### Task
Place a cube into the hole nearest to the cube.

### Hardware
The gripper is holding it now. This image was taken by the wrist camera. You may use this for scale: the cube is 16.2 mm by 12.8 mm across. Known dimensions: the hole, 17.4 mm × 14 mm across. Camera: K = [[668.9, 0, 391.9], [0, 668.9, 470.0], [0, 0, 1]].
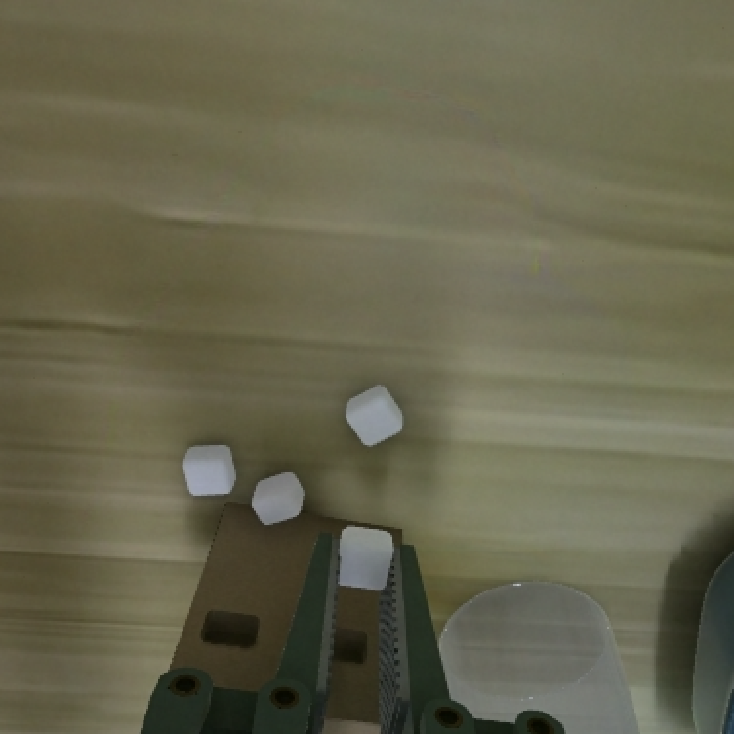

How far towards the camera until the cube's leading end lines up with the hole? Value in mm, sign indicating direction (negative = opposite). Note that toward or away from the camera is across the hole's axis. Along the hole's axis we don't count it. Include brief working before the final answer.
Leading end at [360, 579], hole at [341, 643]
Gap along the axis ≈ 22.5 mm
Pushed straight in, it lands at [347, 629]
Its miss has a component of 16.0 px farther from the camera
Scale that way ≈ 2.27 px/mm
Offset = 16.0 / 2.27 = 7.0 mm
Final answer: +7.0
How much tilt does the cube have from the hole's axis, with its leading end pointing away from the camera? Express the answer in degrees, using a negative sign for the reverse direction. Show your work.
If it were straight, the cube would be seen about 48° from end-on
It's seen about 57° from end-on
Its tail end leans 57 - 48 = 9° farther from the camera, so its leading end points closer to the camera
Final answer: -9
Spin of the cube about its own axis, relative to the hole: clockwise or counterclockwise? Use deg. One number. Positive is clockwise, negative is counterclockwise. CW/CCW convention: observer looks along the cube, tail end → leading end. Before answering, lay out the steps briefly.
Across its leading end, its midline runs from [335, 576] to [384, 583]
Matched to the hole, that would run from [335, 576] to [384, 582]
So it's rolled about 1° clockwise
Final answer: +1
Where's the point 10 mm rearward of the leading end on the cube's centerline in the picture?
[365, 552]
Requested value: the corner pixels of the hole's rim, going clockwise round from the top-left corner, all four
[316, 624], [367, 631], [366, 664], [312, 657]
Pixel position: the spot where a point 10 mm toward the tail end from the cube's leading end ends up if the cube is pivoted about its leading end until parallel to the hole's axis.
[365, 556]
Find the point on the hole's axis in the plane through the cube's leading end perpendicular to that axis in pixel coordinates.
[353, 594]
